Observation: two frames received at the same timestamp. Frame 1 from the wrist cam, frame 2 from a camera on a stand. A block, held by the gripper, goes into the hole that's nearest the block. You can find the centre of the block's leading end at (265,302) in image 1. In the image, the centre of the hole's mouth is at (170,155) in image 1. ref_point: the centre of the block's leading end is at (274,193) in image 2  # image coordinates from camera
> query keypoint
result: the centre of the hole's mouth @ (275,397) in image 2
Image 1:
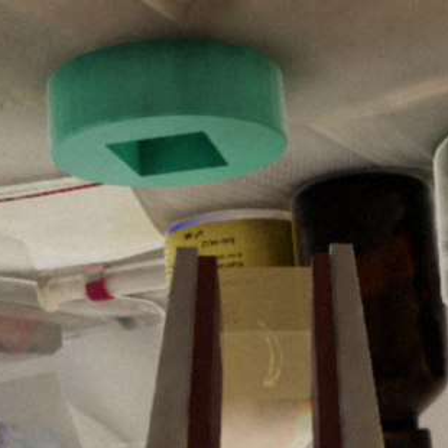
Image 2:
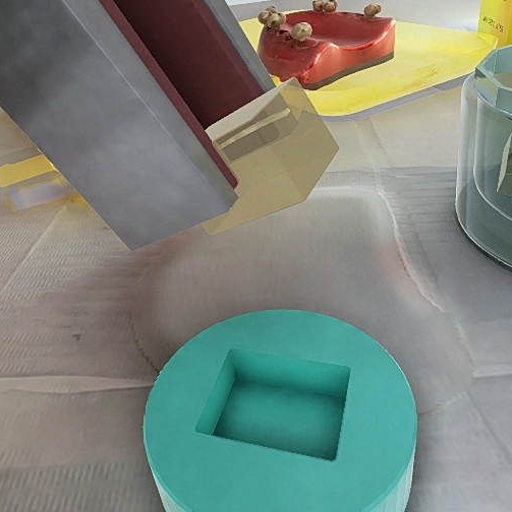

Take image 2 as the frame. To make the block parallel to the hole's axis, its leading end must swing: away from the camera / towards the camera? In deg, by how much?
11° away
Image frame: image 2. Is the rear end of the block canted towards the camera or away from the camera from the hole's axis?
Away
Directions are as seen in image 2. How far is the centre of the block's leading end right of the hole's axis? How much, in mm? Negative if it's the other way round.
3.1
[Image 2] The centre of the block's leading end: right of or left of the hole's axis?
Right
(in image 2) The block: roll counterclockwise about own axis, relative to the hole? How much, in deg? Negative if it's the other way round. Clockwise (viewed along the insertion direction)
-11
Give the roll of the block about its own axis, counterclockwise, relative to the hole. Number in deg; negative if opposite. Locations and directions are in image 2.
-11
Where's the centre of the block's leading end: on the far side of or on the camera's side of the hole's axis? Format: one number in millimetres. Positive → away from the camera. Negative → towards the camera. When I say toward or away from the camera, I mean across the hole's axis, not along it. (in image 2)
16.2
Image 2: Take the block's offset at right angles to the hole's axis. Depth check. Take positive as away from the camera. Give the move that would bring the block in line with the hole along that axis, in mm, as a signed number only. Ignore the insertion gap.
-16.2
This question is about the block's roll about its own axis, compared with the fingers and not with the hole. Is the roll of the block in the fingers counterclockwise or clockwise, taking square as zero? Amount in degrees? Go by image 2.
1° clockwise
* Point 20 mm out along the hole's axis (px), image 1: (176,257)
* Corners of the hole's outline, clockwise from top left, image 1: (104,144), (203,131), (229,165), (140,176)
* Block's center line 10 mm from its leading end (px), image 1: (265,347)
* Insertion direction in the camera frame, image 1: [-0.08, -0.98, 0.19]
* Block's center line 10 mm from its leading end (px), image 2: (240,144)
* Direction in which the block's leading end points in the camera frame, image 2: [0.56, 0.78, 0.28]
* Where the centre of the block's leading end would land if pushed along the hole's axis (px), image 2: (286,329)
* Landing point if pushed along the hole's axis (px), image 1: (252,141)
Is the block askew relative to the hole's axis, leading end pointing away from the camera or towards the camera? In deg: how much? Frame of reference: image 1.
29° away
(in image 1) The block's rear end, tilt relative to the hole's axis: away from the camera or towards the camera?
Towards
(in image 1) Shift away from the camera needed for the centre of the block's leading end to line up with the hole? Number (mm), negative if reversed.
5.2
